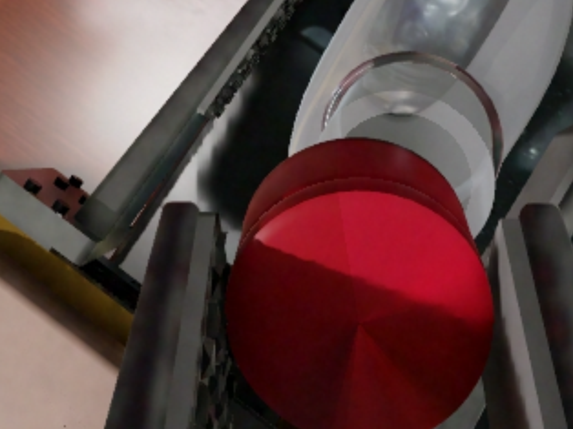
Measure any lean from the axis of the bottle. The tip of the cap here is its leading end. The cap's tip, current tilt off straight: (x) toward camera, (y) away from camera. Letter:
y
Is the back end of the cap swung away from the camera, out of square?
No
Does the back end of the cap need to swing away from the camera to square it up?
Yes
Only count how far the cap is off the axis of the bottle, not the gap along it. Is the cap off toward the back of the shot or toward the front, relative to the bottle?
Toward the back
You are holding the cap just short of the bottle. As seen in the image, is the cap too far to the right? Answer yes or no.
No
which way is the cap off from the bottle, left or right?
left
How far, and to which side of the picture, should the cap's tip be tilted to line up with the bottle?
9° to the right
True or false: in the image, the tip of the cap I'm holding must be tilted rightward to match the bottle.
True
